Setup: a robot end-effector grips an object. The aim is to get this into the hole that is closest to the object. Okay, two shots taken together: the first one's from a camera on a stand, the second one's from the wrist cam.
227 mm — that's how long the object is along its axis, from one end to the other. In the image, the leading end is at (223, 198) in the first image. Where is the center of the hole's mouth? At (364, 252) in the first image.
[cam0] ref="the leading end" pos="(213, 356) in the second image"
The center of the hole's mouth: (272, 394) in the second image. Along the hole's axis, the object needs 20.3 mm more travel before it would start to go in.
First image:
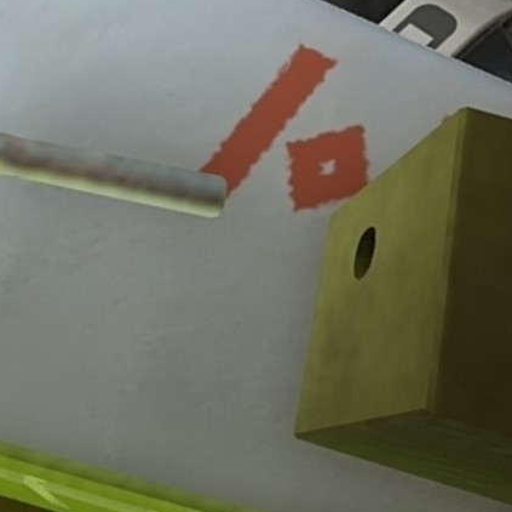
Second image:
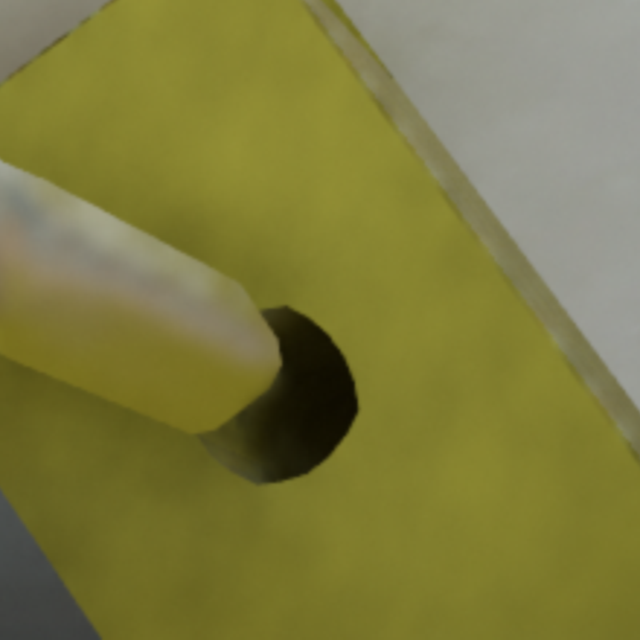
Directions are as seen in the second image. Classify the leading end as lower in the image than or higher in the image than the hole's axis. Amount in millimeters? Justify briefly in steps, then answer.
Leading end at (213, 356), hole at (272, 394)
Gap along the axis ≈ 20.3 mm
Pushed straight in, it lands at (319, 418)
Its miss has a component of 25.3 px toward the bottom of the picture
Scale that way ≈ 23.45 px/mm
Offset = 25.3 / 23.45 = 1.1 mm
Final answer: 1.1 mm lower
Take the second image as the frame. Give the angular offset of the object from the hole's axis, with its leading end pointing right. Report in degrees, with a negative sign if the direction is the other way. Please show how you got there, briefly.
Leading end at (213, 356)
10 mm back along its center line: (127, 315)
If it were straight, that would be at (150, 319)
The difference has a component of 23.3 px left
At about 27.02 px/mm, that's 23.3 / 27.02 = 0.9 mm
Its back end leans asin(0.9 / 10) = 5° that way, so its leading end points right
Final answer: +5
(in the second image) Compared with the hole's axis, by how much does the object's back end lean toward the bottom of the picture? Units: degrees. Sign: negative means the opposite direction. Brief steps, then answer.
Leading end at (213, 356)
10 mm back along its center line: (127, 315)
If it were straight, that would be at (150, 319)
The difference has a component of 5.7 px toward the top of the picture
At about 28.17 px/mm, that's 5.7 / 28.17 = 0.2 mm
Its back end leans asin(0.2 / 10) = 1° that way, so its leading end points toward the bottom of the picture
Final answer: -1
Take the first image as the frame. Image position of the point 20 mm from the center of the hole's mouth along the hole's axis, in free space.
(220, 210)
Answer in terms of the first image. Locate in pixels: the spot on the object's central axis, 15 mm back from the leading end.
(115, 176)
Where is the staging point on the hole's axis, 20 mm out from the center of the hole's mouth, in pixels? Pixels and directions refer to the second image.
(162, 331)
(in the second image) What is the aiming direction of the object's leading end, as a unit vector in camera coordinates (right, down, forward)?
[0.39, 0.35, 0.85]
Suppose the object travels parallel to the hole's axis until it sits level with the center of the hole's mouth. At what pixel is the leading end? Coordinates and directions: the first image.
(371, 240)
